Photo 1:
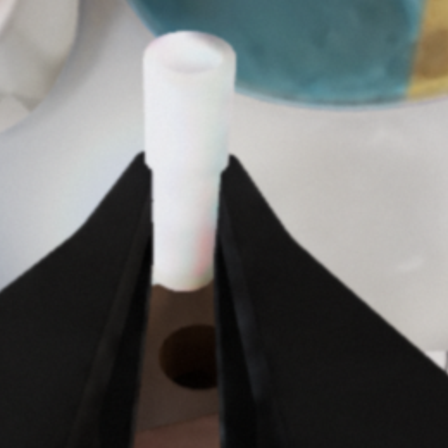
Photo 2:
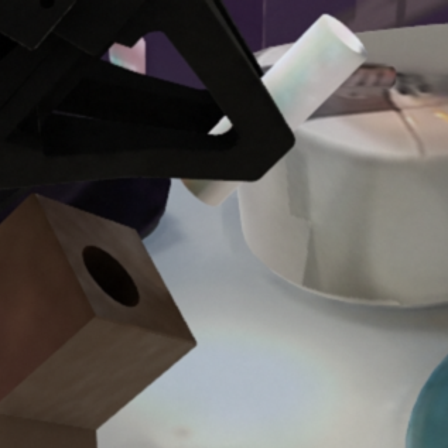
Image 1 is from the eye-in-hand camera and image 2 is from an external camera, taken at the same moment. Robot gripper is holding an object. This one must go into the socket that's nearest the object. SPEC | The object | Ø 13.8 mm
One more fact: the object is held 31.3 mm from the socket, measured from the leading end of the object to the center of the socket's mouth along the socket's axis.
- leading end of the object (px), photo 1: (183, 264)
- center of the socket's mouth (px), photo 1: (200, 355)
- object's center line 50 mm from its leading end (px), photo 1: (189, 54)
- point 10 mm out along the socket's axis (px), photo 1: (200, 330)
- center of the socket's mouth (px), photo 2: (111, 275)
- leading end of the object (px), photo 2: (198, 185)
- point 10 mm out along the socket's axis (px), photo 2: (139, 250)
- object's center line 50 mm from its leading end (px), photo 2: (345, 36)
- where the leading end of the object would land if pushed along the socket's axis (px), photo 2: (109, 266)
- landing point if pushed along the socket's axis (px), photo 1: (184, 354)

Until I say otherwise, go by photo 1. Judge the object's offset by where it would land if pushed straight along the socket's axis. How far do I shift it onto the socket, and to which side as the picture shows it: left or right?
3.7 mm to the right

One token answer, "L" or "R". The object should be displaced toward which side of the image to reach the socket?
R

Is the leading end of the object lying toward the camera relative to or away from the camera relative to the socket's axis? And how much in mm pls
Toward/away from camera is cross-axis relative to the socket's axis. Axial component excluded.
away, 0.3 mm

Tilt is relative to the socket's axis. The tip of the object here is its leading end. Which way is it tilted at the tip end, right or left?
left

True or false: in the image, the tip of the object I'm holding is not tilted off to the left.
False

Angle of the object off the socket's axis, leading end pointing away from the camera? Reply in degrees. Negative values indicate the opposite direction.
5.0

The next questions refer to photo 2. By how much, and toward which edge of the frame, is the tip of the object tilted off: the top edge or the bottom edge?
2.9° toward the bottom edge

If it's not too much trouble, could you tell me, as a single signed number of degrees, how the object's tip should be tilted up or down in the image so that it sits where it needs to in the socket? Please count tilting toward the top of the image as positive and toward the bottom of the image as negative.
+2.9°
